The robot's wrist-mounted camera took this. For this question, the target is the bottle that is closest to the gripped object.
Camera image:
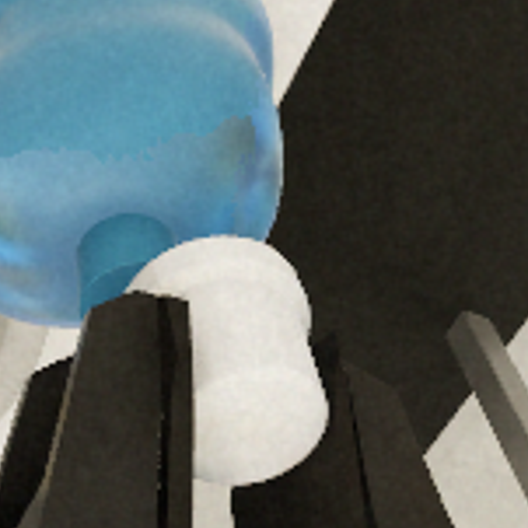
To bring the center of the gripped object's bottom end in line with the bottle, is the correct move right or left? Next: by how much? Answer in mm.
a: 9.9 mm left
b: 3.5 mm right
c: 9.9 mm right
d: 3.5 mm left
a
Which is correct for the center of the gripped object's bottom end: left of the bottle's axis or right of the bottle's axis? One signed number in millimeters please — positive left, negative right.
-9.9
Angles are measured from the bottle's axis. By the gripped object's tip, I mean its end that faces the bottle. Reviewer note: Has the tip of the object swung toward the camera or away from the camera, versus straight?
The tip has swung 2.5° toward the camera.
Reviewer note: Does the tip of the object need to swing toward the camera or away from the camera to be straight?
The tip needs to swing 2.5° away from the camera.
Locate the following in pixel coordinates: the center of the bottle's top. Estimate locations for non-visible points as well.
(135, 308)
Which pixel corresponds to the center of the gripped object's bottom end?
(209, 310)
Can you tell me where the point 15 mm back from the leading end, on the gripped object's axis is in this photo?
(234, 385)
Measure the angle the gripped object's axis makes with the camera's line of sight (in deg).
41.5
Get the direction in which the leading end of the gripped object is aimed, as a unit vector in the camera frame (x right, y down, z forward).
[-0.19, -0.63, 0.75]
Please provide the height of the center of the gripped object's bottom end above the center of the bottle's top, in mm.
2.3
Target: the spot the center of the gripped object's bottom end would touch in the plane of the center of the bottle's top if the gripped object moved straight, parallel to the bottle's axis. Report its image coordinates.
(207, 300)
